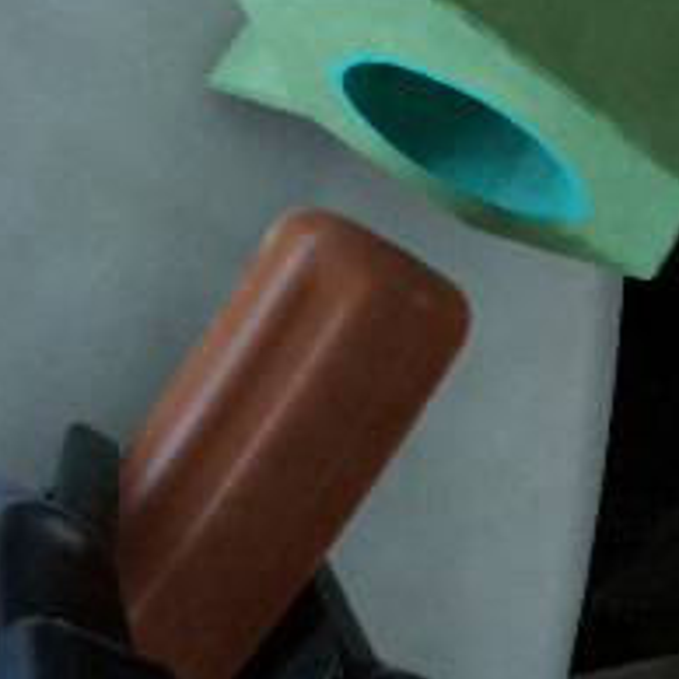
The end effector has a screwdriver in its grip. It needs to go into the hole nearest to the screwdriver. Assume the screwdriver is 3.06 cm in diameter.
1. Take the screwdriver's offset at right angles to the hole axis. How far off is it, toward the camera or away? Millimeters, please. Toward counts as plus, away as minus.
-18.3 mm
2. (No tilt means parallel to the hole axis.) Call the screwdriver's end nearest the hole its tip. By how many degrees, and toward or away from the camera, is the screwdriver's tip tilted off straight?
4 degrees, toward the camera.
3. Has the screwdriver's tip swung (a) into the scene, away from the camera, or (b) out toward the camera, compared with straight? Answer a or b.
b
